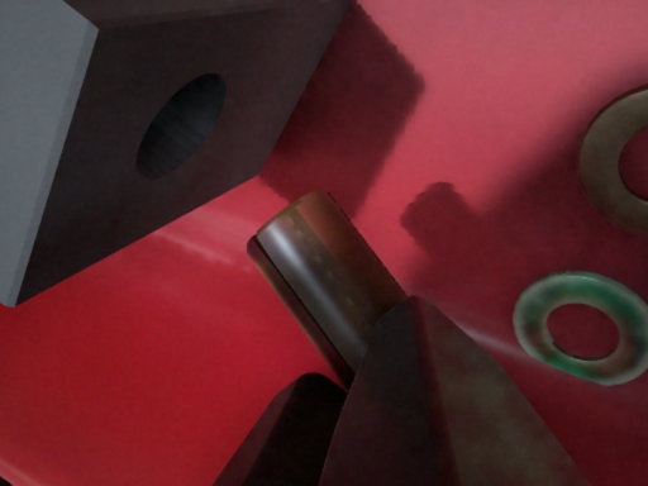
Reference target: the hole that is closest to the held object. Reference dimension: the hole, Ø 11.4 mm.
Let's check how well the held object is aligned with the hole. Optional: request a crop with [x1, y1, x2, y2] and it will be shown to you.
[30, 0, 420, 390]
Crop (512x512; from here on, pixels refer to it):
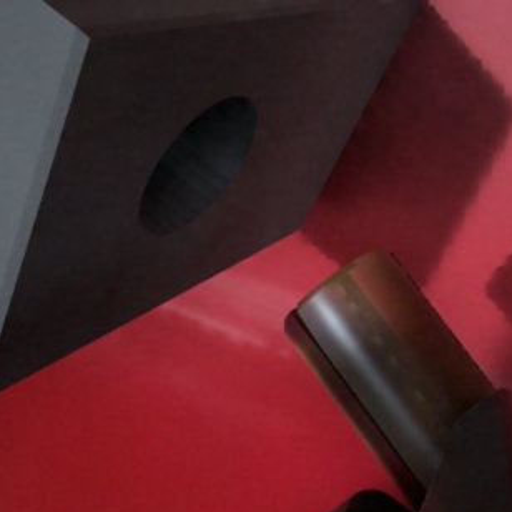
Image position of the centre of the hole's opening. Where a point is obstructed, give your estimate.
(200, 168)
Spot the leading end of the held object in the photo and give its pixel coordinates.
(334, 288)
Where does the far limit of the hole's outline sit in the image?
(225, 188)
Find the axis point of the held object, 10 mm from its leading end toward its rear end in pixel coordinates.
(420, 402)
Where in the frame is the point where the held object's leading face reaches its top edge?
(388, 247)
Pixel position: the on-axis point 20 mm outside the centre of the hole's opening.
(434, 350)
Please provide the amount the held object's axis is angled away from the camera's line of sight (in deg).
79
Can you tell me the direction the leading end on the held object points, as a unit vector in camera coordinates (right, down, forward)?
[-0.60, -0.79, 0.12]
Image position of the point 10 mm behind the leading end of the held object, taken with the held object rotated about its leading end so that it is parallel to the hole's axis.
(447, 376)
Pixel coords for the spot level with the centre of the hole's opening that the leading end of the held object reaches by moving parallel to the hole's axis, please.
(210, 190)
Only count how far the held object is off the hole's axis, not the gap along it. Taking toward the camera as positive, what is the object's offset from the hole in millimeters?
-3.7 mm
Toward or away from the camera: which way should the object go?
Toward the camera
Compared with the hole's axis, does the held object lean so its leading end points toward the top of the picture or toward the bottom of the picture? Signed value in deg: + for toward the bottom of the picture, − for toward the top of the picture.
-15
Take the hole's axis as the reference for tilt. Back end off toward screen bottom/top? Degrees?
Toward screen bottom, 15°
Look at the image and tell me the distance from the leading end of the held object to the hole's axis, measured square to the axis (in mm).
3.8
